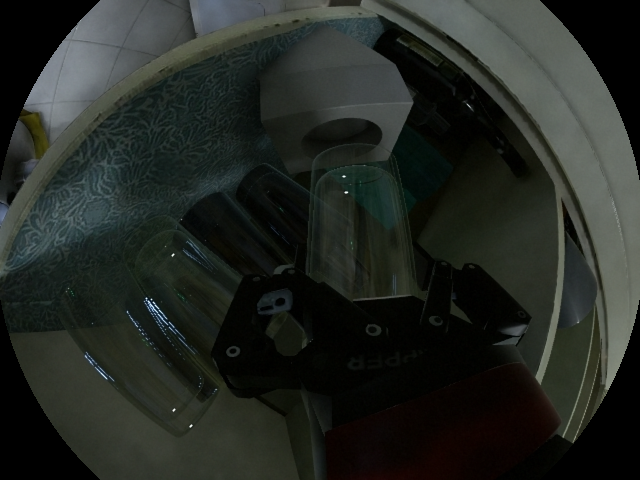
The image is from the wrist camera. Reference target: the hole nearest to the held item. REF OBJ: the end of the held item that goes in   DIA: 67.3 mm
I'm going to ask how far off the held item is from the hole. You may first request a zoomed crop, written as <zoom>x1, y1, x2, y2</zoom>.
<zoom>220, 90, 490, 360</zoom>
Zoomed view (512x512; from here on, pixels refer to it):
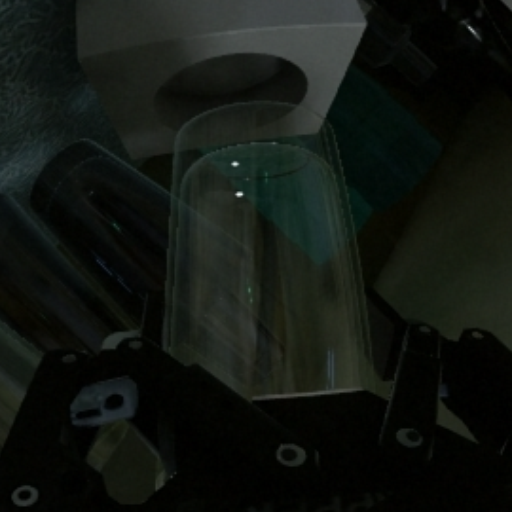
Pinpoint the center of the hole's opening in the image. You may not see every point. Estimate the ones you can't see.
x=231, y=100
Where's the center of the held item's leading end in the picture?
x=253, y=133
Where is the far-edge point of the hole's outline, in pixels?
x=239, y=132
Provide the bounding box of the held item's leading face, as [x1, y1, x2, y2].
[178, 98, 328, 159]
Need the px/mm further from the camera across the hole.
1.1
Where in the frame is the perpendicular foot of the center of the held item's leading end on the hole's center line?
x=240, y=142
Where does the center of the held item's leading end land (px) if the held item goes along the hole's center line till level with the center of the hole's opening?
x=244, y=91
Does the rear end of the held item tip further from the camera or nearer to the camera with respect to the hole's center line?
further
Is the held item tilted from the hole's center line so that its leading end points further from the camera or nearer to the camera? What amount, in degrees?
nearer, 2°
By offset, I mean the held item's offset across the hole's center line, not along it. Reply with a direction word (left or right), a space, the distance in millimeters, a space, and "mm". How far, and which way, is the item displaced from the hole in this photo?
right 6.2 mm
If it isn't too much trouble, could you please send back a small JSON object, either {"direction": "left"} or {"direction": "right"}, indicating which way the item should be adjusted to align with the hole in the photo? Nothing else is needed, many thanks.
{"direction": "left"}
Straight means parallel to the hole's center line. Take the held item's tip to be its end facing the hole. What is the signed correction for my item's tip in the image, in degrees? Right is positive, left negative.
-7°
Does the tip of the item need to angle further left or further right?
Further left
